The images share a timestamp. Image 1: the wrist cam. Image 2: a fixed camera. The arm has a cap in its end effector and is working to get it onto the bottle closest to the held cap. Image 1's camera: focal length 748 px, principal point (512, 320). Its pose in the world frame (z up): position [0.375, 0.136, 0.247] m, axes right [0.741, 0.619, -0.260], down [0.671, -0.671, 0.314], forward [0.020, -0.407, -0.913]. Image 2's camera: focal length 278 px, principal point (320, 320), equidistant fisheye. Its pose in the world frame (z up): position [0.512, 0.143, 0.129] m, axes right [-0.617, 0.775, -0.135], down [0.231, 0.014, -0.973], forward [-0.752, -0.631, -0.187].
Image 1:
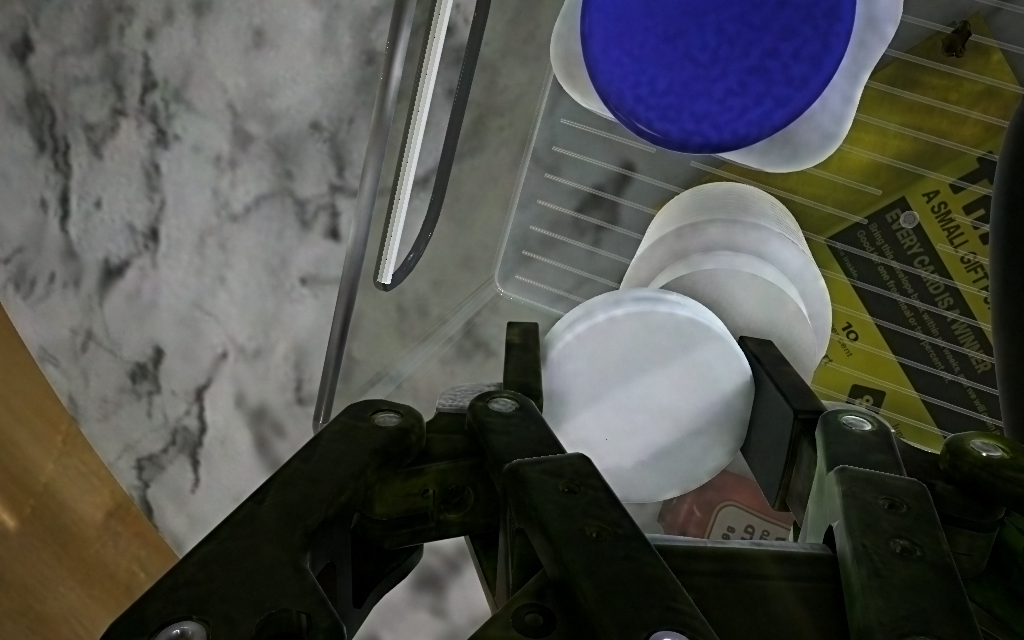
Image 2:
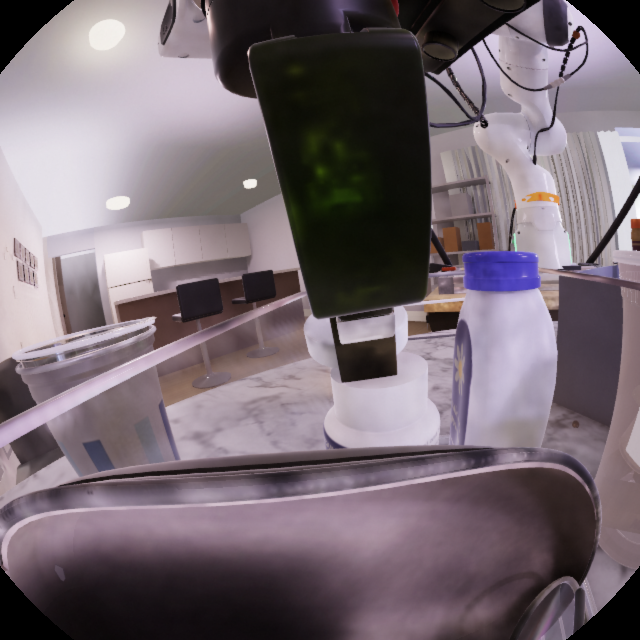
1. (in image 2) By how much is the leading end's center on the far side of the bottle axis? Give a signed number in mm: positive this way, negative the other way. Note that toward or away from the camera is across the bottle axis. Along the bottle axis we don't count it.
16.1
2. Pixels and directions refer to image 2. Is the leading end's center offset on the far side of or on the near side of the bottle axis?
Far side
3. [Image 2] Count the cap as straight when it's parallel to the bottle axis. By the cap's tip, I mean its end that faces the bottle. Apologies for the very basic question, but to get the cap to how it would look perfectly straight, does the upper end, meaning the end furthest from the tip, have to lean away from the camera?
Yes
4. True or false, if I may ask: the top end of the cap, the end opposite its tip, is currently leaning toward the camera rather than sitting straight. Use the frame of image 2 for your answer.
True
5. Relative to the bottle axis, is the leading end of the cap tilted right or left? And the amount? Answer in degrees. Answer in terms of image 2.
Right, 1°
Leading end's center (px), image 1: (634, 386)
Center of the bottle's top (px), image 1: (718, 356)
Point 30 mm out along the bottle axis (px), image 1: (716, 414)
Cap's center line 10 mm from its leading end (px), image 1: (641, 408)
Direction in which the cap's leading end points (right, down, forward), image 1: [0.00, -0.39, 0.92]
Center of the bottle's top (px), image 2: (378, 366)
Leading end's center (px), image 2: (357, 338)
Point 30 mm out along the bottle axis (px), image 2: (372, 294)
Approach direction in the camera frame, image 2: [0.14, 0.97, 0.19]
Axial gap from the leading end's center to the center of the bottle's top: 8.4 mm
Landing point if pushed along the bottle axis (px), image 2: (359, 356)
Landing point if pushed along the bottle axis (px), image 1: (638, 371)
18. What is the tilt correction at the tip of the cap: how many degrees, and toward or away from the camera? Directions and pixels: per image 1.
3° away from the camera
